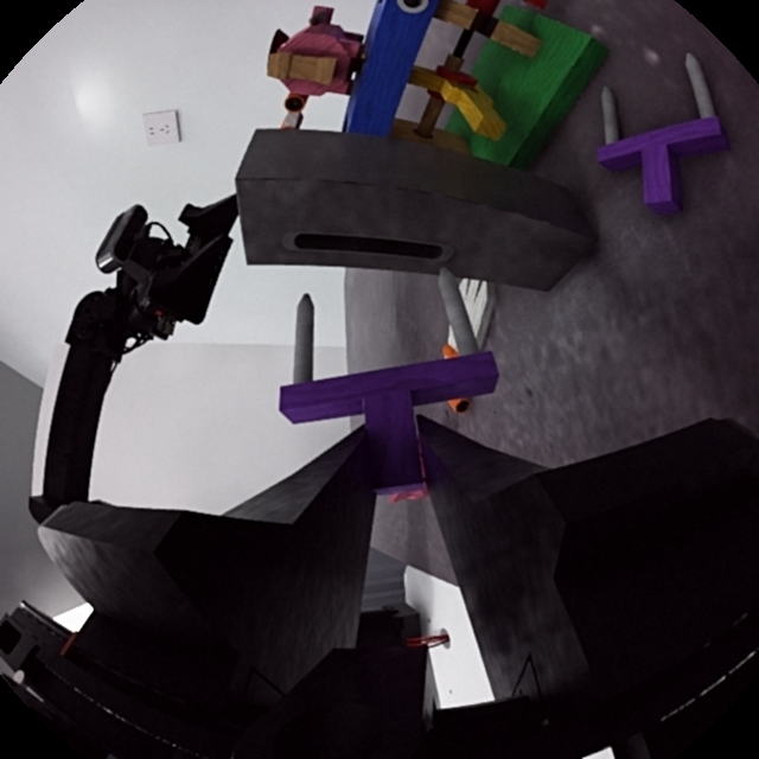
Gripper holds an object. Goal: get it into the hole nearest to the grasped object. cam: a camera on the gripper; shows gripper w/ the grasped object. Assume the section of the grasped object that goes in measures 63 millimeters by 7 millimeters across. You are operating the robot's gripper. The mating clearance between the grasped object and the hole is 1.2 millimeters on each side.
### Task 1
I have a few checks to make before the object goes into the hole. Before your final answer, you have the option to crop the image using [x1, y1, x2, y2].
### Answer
[180, 190, 530, 540]
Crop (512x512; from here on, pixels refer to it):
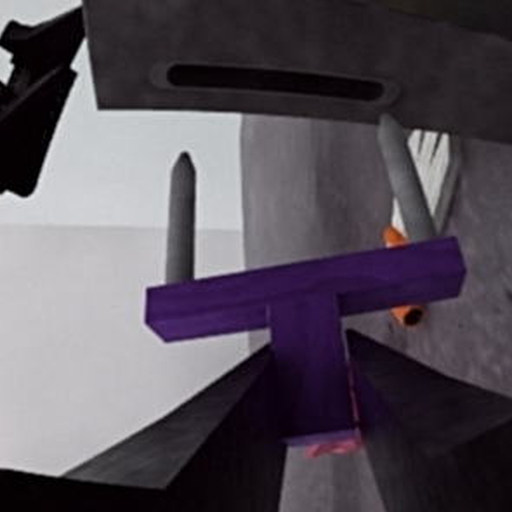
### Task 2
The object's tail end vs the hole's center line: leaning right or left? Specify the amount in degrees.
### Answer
1° right
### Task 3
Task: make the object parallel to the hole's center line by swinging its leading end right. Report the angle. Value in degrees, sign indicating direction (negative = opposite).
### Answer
+1
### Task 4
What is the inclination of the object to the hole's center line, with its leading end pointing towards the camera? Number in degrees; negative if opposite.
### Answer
-8
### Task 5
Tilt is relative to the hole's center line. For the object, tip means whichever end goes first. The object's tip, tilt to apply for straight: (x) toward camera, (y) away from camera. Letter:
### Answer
x
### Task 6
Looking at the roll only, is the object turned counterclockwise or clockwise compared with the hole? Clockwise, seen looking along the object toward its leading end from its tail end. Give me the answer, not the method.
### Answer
counterclockwise
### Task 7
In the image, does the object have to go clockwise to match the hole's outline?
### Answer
Yes.
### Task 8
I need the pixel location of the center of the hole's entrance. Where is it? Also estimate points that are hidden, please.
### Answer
(279, 81)
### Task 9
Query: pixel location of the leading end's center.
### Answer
(283, 133)
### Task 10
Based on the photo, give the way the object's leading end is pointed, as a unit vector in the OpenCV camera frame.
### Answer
[-0.10, -0.87, 0.48]
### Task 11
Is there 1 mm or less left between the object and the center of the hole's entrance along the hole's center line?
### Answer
no
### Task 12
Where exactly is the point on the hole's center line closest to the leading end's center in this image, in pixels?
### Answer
(284, 131)
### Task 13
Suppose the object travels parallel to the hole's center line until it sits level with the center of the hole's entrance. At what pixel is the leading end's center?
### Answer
(278, 83)
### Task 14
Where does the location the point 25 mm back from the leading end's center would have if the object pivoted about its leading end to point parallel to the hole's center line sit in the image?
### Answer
(290, 213)
